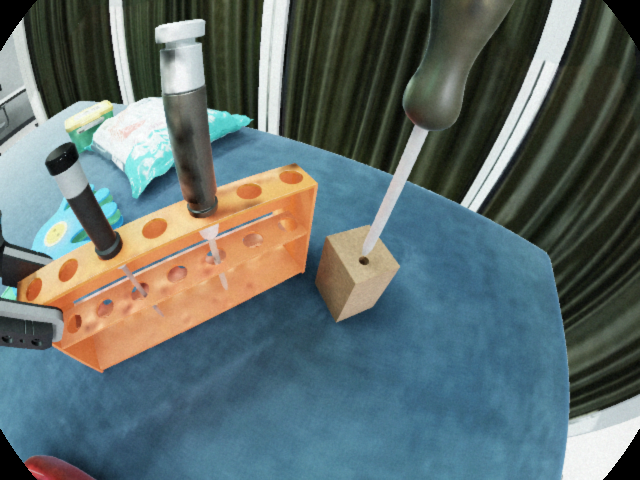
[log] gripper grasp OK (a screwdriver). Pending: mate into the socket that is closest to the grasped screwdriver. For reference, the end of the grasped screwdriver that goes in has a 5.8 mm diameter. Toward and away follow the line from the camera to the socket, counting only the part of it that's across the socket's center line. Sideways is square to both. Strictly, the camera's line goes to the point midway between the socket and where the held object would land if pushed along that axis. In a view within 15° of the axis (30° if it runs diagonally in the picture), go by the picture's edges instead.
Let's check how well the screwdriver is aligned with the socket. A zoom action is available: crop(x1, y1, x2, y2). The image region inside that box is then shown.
crop(310, 200, 410, 300)
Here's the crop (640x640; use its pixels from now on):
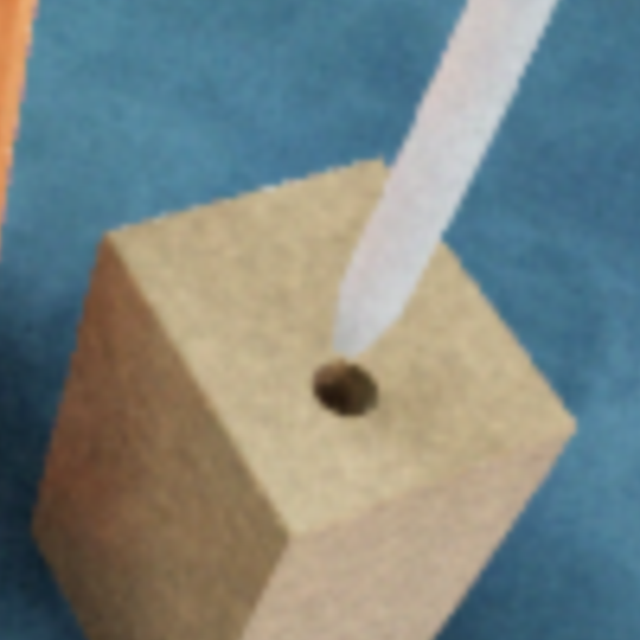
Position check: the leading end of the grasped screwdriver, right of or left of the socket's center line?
Left
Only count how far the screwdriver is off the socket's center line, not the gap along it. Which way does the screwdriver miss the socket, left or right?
left
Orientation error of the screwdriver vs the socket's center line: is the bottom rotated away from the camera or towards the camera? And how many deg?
1° towards
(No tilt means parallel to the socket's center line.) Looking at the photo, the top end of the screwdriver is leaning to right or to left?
right
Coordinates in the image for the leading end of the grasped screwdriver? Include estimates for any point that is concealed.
(347, 345)
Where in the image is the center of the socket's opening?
(345, 389)
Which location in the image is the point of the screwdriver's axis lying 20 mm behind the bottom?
(423, 188)
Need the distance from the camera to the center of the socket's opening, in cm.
14.8 cm
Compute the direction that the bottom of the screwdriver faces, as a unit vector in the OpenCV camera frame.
[-0.17, 0.65, 0.74]
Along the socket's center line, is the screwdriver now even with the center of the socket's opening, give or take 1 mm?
No
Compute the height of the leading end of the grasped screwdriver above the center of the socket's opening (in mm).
6
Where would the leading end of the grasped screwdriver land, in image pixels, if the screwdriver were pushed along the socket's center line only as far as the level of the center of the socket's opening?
(328, 386)
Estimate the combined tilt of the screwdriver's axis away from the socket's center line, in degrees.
2
